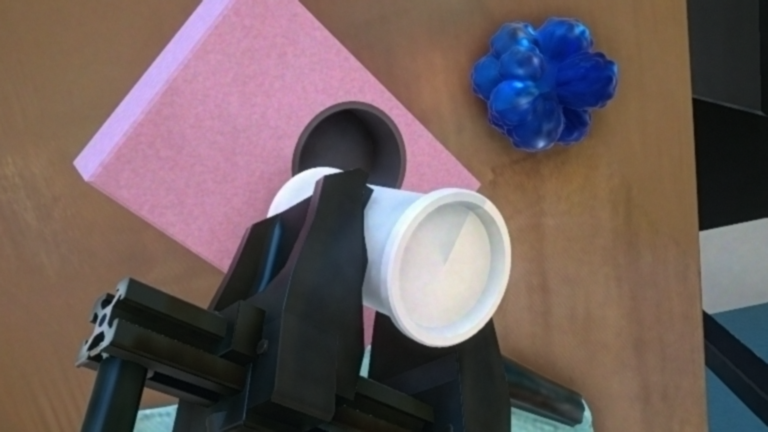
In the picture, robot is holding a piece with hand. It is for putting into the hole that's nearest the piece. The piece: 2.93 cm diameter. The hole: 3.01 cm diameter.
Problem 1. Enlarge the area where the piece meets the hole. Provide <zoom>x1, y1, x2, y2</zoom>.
<zoom>90, 0, 500, 410</zoom>
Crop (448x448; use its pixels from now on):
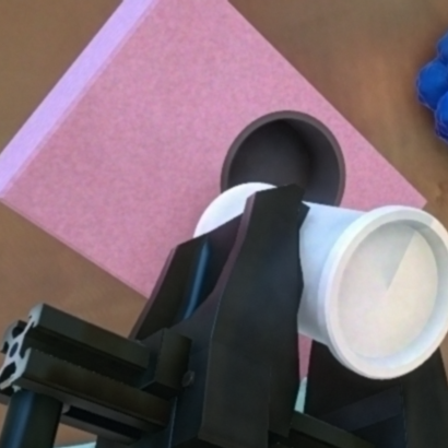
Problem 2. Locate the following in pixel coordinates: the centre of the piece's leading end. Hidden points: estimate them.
(252, 249)
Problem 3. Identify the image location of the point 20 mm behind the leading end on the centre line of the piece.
(301, 264)
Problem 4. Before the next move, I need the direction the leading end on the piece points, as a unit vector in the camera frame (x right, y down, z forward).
[-0.57, -0.14, 0.81]
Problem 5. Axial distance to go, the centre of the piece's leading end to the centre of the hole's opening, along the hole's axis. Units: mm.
12.9 mm
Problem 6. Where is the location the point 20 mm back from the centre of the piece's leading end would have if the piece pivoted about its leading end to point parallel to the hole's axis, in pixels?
(294, 272)
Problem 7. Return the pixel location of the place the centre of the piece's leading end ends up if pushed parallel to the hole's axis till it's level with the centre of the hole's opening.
(229, 236)
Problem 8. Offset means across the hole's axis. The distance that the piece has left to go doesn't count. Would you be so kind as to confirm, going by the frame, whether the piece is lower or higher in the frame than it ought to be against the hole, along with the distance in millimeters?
Lower, 17.4 mm
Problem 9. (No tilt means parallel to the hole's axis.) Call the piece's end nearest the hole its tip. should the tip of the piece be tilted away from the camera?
yes
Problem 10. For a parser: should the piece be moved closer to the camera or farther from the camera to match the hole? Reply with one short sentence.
It should be moved farther from the camera.
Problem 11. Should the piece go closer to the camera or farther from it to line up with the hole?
Farther
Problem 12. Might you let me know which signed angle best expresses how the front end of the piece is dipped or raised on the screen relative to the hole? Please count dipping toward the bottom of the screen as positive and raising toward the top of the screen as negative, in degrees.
+6°
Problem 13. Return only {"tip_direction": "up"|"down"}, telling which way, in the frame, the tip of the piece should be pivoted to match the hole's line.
{"tip_direction": "up"}
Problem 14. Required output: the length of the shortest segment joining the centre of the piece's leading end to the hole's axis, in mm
19.1
